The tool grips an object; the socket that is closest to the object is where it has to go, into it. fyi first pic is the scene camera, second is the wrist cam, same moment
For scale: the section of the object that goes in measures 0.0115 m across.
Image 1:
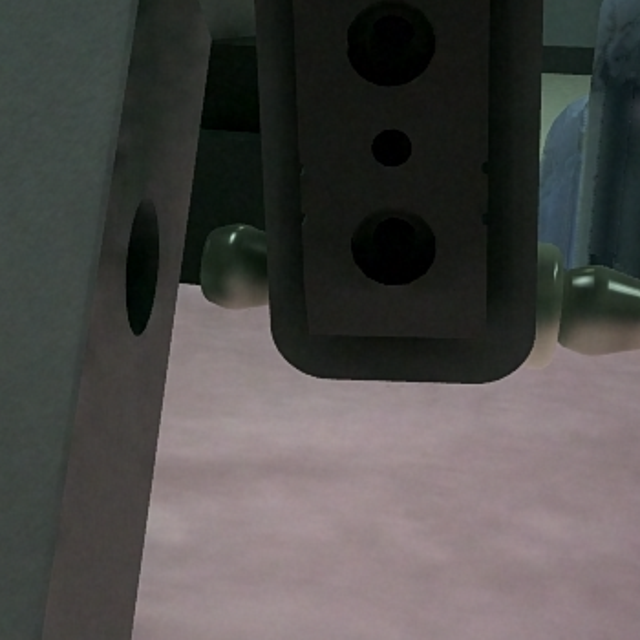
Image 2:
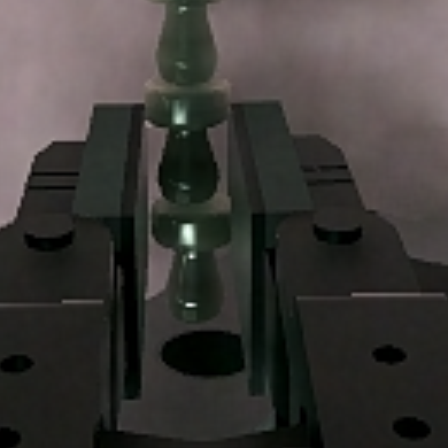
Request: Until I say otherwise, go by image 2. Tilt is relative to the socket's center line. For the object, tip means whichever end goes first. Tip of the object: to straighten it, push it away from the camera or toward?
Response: Away
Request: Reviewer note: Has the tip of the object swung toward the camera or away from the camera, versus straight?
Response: The tip has swung 2° toward the camera.
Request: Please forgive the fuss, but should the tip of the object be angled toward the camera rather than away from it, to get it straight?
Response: No
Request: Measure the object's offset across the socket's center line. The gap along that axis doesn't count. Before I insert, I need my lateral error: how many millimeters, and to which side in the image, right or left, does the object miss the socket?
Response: 1.9 mm, left
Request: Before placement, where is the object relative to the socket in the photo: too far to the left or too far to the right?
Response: It's too far to the left.
